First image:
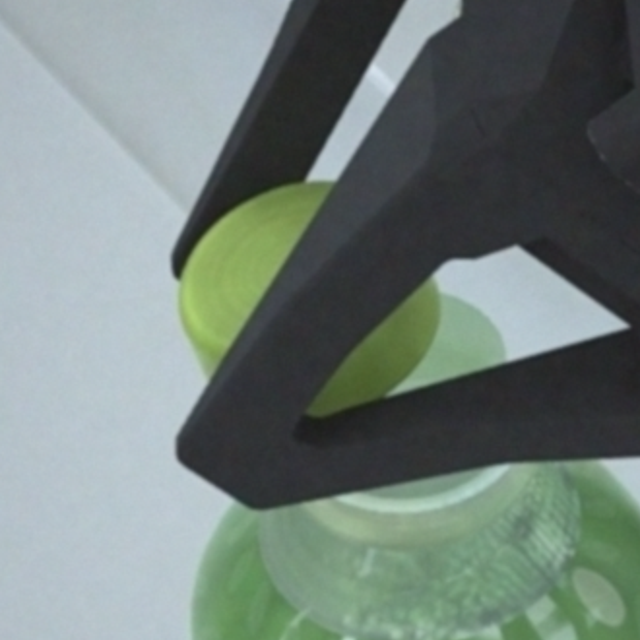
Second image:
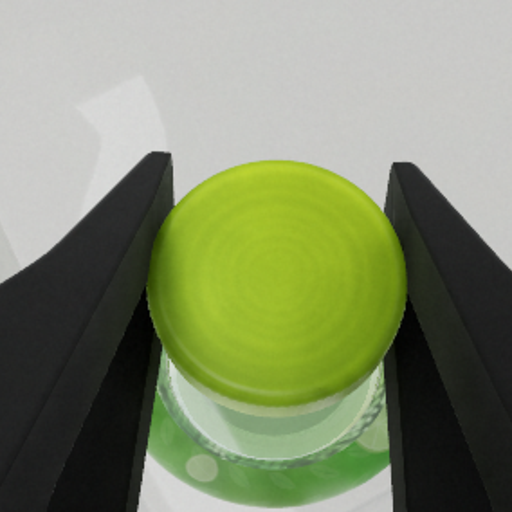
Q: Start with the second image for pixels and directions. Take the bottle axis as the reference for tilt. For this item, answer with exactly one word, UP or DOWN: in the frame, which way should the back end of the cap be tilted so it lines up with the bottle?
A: DOWN

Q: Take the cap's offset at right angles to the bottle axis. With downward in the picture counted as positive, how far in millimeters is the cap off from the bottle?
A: -9.1 mm
